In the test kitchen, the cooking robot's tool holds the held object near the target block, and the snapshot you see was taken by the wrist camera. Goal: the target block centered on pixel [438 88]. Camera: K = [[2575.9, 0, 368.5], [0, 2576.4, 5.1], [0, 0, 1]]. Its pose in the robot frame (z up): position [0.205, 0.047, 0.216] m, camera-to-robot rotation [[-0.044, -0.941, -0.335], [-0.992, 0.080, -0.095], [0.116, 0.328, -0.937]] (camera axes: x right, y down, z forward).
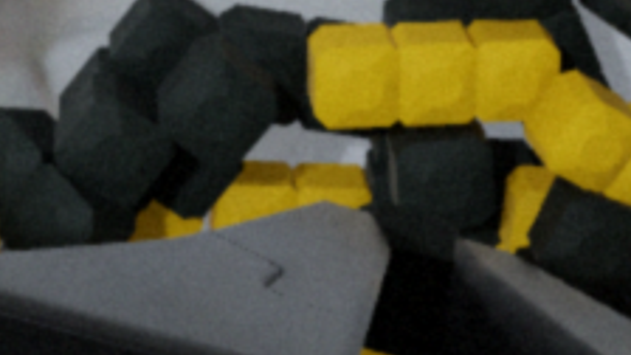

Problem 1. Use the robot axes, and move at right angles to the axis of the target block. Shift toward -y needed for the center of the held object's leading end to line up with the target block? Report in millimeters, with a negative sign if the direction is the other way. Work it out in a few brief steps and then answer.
Move to the right ≈ 7.5 mm, along [0.27, -0.96, 0.00]
Move further from the camera ≈ 2.7 mm, along [-0.96, -0.27, 0.00]
y: 7.5 × -0.96 + 2.7 × -0.27 = -7.9 mm
Answer: 7.9
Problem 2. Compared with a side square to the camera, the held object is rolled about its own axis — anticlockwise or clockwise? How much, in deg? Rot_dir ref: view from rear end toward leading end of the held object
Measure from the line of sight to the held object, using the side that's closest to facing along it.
17° clockwise
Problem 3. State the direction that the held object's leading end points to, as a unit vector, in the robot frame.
[0.04, -0.14, -0.99]
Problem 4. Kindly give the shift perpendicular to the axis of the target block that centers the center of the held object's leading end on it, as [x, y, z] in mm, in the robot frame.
[-0.6, -7.9, 0.0]
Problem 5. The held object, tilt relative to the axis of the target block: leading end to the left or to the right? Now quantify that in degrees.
8° right
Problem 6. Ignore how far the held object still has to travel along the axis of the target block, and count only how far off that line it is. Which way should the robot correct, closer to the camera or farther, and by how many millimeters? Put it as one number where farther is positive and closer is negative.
+2.7 mm
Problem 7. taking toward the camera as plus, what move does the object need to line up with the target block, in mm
-2.7 mm
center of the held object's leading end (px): [397, 260]
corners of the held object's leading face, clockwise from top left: [359, 194], [470, 226], [434, 324], [324, 293]
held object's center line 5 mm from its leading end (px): [396, 292]
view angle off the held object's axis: 28°
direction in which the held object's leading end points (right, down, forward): [0.02, -0.37, 0.93]
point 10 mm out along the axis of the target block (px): [455, 132]
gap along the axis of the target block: 34.6 mm
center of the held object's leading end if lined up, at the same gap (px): [504, 258]
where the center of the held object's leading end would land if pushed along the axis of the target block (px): [346, 89]
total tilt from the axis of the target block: 8°
